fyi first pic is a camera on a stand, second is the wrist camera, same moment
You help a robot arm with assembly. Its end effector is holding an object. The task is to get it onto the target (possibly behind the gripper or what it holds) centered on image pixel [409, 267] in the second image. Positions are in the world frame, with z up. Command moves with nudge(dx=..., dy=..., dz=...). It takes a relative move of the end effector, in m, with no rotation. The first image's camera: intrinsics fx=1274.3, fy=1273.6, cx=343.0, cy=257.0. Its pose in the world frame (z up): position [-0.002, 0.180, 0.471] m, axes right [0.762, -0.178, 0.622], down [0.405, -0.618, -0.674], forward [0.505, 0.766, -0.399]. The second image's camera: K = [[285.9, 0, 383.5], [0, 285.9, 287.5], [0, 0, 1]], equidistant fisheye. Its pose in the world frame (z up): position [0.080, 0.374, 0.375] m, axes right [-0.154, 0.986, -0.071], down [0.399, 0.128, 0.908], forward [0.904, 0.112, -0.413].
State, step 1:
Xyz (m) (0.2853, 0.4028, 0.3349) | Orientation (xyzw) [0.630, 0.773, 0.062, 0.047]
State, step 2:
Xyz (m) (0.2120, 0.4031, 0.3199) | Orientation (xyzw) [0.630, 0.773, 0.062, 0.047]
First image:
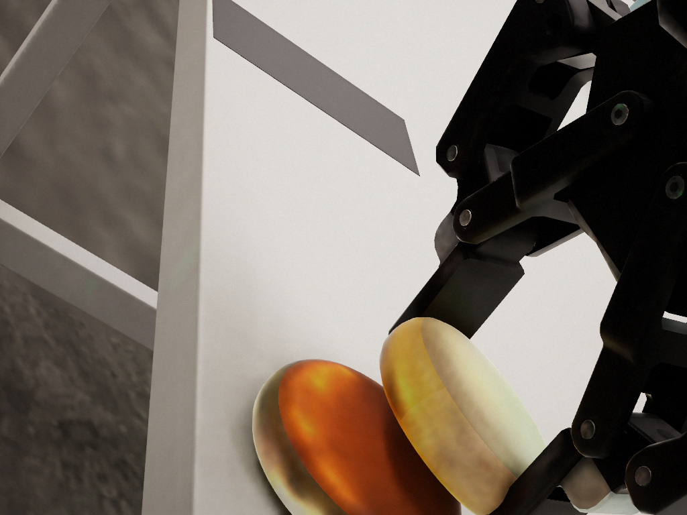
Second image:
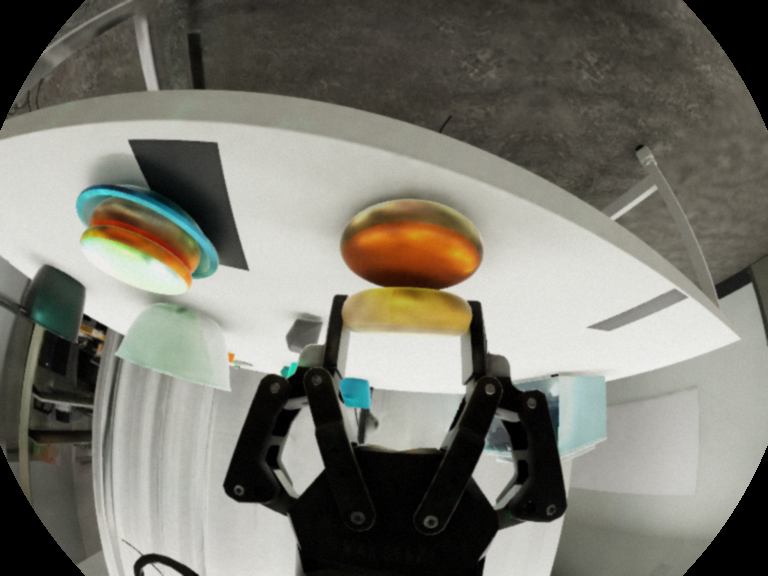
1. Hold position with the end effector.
nudge(dx=0.0000, dy=0.0000, dz=0.0000)

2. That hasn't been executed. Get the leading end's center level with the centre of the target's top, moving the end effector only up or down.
nudge(dx=0.0000, dy=0.0000, dz=-0.0071)

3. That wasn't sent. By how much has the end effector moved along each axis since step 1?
(-0.0733, 0.0003, -0.0150)
